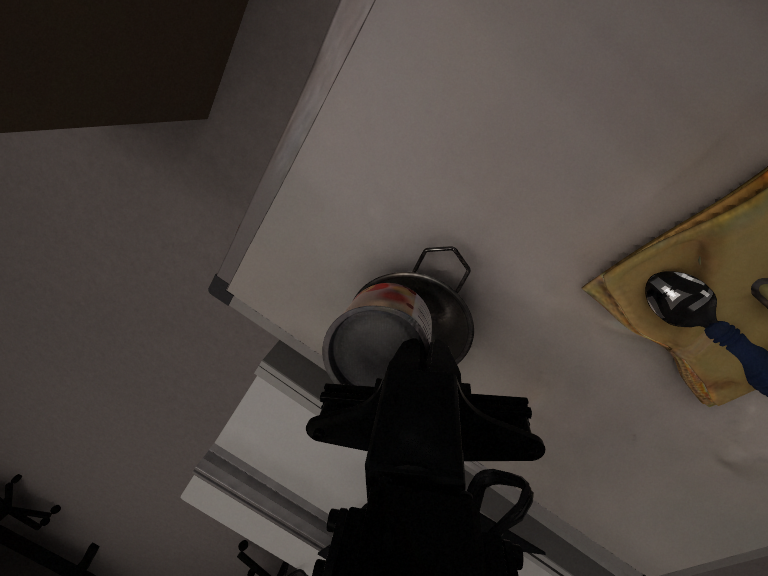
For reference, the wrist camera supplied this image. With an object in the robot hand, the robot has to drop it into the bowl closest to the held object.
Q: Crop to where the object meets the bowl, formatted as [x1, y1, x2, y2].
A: [240, 160, 530, 450]
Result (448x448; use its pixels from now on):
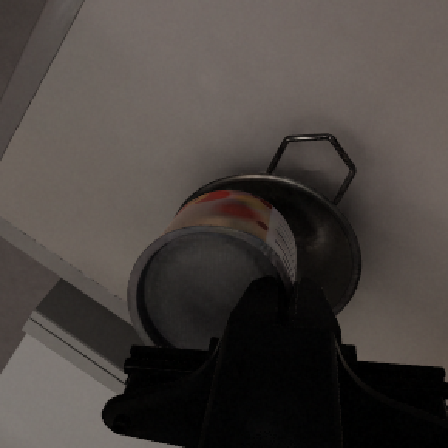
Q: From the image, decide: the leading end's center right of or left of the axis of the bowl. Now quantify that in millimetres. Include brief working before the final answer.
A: Leading end at (230, 252), bowl at (260, 262)
Gap along the axis ≈ 10.0 mm
Pushed straight in, it lands at (234, 241)
Its miss has a component of 31.3 px left
Scale that way ≈ 1.98 px/mm
Offset = 31.3 / 1.98 = 15.8 mm
=> Left, 15.8 mm
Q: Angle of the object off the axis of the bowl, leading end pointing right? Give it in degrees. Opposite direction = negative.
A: 0
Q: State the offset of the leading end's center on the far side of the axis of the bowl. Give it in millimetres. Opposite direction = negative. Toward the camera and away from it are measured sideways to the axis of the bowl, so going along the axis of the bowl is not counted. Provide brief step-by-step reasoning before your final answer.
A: Leading end at (230, 252), bowl at (260, 262)
Gap along the axis ≈ 10.0 mm
Pushed straight in, it lands at (234, 241)
Its miss has a component of 12.7 px closer to the camera
Scale that way ≈ 1.63 px/mm
Offset = 12.7 / 1.63 = 7.8 mm
=> -7.8
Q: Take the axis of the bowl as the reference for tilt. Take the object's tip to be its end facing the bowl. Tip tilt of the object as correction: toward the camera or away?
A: As correction, the tip should be tilted 12° toward the camera.
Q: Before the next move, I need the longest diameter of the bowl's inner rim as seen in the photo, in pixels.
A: 179 px
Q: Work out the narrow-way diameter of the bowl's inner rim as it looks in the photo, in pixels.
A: 146 px
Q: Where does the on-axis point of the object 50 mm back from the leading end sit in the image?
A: (213, 299)
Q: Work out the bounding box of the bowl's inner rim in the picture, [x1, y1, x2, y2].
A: [175, 182, 353, 331]
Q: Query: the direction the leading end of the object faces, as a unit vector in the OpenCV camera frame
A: [0.15, -0.28, 0.95]
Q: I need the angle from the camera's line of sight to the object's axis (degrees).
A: 23 degrees
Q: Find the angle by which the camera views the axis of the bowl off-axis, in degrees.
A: 36 degrees
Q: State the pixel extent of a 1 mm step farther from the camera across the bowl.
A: 1.6
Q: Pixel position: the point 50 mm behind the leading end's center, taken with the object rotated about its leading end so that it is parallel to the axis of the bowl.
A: (206, 320)
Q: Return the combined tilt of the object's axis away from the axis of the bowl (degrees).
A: 12 degrees
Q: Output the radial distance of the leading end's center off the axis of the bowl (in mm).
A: 17.6 mm
